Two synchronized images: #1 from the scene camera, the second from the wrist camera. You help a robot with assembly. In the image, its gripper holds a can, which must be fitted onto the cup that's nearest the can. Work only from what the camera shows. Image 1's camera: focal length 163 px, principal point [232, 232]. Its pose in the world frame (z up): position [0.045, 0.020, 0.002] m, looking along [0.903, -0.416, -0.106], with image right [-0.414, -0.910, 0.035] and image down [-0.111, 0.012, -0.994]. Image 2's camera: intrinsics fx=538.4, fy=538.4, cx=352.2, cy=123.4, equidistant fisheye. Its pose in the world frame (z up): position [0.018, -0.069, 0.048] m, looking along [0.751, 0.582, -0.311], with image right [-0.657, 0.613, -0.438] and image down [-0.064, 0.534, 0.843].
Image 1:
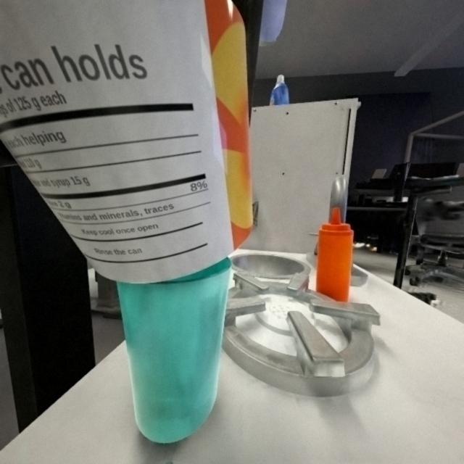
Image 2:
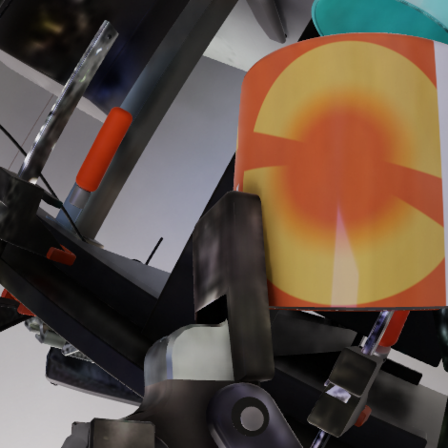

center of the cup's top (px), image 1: [179, 260]
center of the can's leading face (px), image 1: [180, 228]
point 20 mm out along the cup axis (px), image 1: [179, 216]
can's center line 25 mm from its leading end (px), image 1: [162, 169]
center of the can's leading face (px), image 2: [367, 92]
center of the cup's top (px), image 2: [389, 48]
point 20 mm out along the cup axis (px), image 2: [357, 109]
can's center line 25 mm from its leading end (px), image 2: [367, 186]
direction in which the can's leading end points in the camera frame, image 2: [0.00, -0.94, 0.35]
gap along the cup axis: 15.0 mm
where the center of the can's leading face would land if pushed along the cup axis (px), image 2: [390, 47]
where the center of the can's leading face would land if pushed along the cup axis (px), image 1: [180, 260]

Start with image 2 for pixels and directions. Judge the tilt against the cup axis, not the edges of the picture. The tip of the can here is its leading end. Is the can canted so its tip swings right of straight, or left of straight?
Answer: Left

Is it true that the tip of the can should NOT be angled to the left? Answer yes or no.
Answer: yes

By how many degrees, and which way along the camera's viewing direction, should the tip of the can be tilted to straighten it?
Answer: 4.9° toward the camera

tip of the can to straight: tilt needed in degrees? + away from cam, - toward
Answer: -4.9°
